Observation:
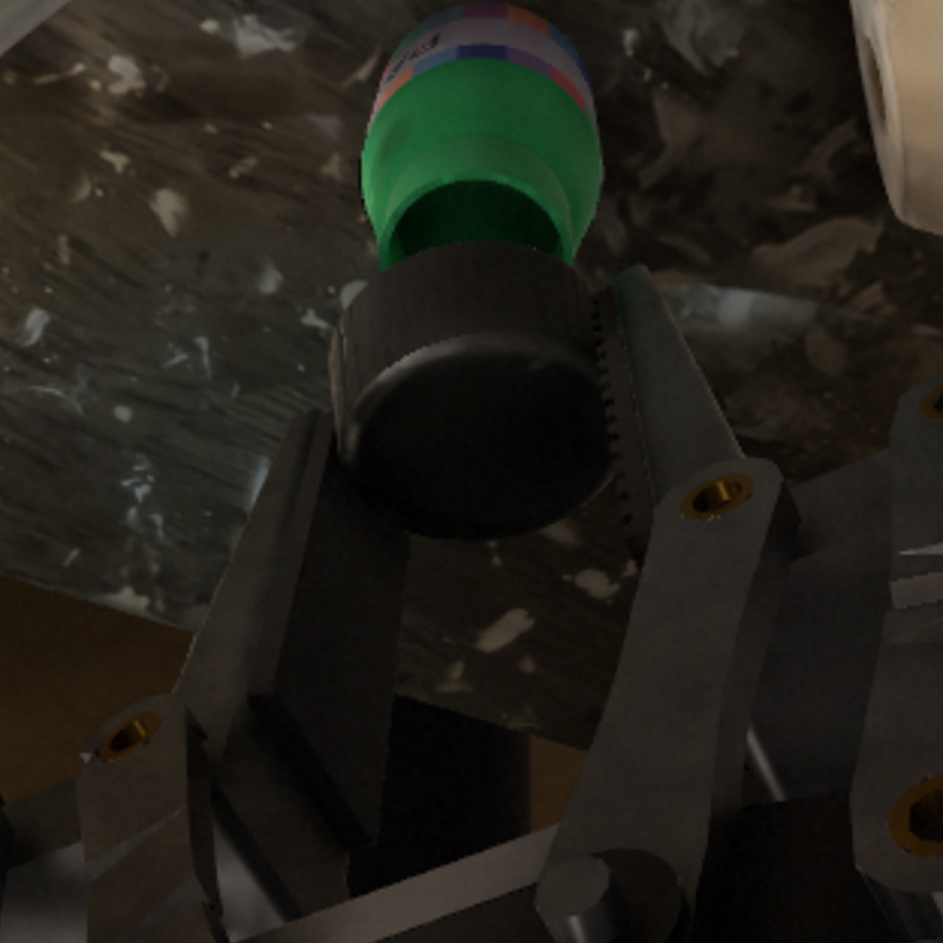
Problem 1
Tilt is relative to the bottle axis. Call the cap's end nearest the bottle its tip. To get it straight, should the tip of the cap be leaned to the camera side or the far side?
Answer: Lean it 16° to the far side.
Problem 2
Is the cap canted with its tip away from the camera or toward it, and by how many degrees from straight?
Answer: Tip toward the camera, 16°
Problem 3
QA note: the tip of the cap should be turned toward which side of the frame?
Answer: Right
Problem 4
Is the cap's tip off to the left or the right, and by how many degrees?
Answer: The left, 9°
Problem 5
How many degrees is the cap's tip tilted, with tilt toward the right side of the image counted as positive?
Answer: -9°
